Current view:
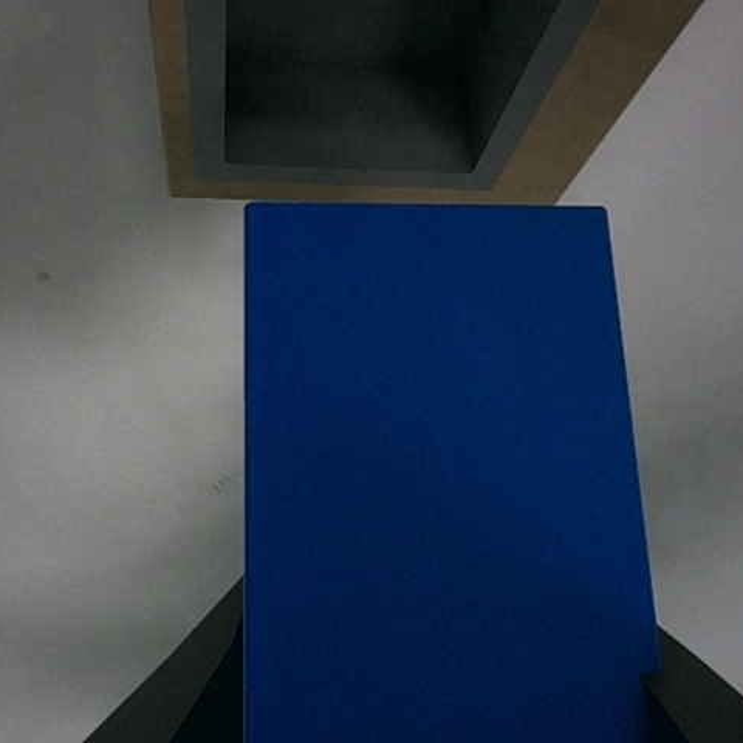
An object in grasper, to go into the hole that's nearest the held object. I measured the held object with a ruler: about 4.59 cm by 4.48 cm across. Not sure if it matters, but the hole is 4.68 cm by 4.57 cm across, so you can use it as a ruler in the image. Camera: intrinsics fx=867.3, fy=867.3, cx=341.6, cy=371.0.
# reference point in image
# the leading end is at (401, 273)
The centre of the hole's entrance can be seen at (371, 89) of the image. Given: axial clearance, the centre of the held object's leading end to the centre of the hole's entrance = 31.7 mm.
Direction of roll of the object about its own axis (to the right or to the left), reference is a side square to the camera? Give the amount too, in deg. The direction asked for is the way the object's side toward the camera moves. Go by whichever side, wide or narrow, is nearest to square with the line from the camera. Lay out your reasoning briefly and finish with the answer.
Across its leading end, its midline runs from (246, 272) to (550, 273)
Square to the camera, that would run from (249, 281) to (556, 263)
So it's rolled about 10° to the right
Answer: right, 10°

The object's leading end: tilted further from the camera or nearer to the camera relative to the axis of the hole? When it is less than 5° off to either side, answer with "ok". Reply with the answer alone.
ok

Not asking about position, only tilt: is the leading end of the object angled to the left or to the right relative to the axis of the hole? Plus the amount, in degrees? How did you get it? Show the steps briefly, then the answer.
Leading end at (401, 273)
50 mm back along its center line: (419, 630)
If it were straight, that would be at (423, 629)
The difference has a component of 4.3 px to the left
At about 7.76 px/mm, that's 4.3 / 7.76 = 0.6 mm
Its tail end leans asin(0.6 / 50) = 1° that way, so its leading end points to the right
Answer: right, 1°

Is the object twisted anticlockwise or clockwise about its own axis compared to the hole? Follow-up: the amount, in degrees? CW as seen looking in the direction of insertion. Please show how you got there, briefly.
Across its leading end, its midline runs from (246, 272) to (550, 273)
Matched to the hole, that would run from (246, 269) to (548, 276)
So it's rolled about 3° anticlockwise
Answer: anticlockwise, 3°

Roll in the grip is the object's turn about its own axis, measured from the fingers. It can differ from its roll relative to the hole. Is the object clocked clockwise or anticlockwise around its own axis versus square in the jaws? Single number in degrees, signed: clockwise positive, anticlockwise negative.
11

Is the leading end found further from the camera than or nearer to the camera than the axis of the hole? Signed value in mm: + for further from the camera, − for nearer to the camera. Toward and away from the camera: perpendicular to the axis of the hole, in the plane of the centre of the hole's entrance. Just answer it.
0.5

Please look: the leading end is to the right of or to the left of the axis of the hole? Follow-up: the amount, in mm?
right, 2.8 mm

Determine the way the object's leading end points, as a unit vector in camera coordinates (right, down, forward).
[-0.03, -0.96, 0.26]

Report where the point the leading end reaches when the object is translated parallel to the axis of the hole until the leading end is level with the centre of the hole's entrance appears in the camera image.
(389, 89)
